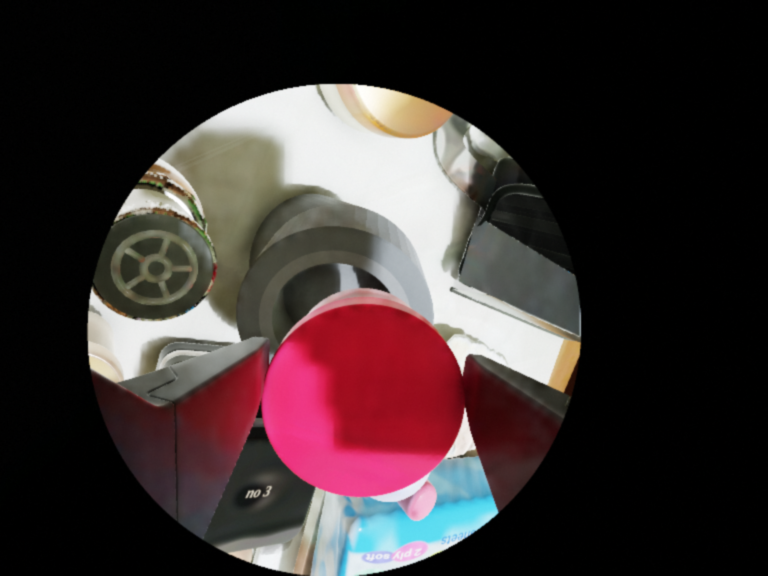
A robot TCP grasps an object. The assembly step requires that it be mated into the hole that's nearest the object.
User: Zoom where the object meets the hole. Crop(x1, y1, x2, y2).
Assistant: crop(230, 210, 540, 520)
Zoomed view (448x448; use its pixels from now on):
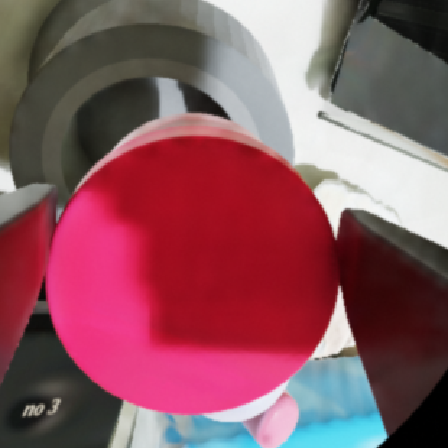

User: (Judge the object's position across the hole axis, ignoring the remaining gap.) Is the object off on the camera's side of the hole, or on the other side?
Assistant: the camera's side

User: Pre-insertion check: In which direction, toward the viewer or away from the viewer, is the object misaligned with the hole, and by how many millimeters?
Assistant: Toward the viewer, 2 mm
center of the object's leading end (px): (191, 208)
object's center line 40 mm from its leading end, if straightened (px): (187, 315)
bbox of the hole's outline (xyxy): [60, 77, 243, 240]
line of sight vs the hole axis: 27°
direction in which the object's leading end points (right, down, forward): [-0.06, -0.16, 0.98]

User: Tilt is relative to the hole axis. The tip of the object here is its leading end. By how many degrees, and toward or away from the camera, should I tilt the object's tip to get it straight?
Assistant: 13 degrees, toward the camera.

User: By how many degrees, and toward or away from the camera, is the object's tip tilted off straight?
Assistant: 13 degrees, away from the camera.

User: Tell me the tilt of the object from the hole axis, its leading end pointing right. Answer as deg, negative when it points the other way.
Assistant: 0
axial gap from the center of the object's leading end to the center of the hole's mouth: 27 mm
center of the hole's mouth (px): (152, 163)
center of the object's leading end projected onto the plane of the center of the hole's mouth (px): (192, 159)
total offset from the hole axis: 12 mm
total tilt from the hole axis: 13°
